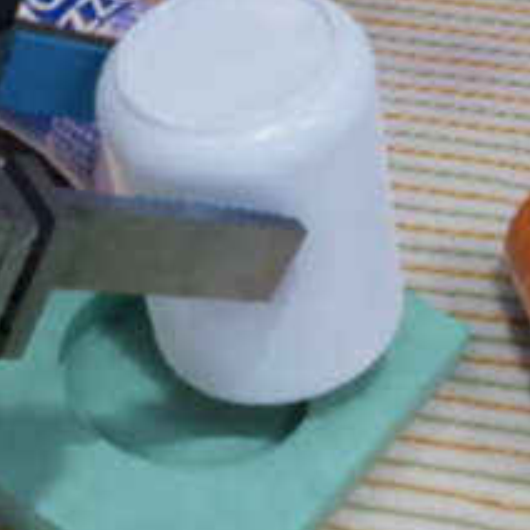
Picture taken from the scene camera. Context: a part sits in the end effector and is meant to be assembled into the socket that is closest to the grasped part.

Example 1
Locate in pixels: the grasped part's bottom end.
(277, 308)

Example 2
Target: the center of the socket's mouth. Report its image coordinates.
(187, 365)

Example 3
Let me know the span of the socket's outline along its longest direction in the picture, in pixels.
259

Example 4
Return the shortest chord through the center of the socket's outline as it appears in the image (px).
195

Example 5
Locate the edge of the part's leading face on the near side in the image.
(263, 406)

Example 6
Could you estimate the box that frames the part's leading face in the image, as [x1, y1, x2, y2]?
[156, 218, 403, 406]

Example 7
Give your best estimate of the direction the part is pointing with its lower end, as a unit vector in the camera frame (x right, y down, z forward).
[0.19, 0.58, 0.79]

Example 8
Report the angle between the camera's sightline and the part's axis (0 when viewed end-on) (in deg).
43

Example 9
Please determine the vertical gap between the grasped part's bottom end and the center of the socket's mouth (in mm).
10.8

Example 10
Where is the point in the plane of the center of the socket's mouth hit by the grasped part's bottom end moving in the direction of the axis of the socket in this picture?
(272, 332)

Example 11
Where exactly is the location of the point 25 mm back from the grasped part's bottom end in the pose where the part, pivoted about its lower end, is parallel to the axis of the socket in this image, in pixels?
(290, 249)

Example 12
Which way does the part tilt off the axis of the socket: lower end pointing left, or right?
Right

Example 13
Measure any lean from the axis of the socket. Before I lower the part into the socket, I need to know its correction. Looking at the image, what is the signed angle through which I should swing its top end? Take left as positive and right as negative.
-16°

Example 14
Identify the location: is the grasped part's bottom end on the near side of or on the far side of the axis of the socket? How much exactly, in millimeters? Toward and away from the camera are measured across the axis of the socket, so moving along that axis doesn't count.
19.3 mm to the far side

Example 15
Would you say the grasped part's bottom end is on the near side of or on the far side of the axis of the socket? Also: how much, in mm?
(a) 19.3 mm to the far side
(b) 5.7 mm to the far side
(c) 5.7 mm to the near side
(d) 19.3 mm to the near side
a

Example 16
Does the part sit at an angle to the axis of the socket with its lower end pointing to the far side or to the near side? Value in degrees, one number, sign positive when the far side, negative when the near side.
+3

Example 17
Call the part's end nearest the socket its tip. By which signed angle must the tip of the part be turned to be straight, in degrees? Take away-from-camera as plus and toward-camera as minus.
-3°

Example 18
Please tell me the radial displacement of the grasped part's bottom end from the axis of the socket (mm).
30.4
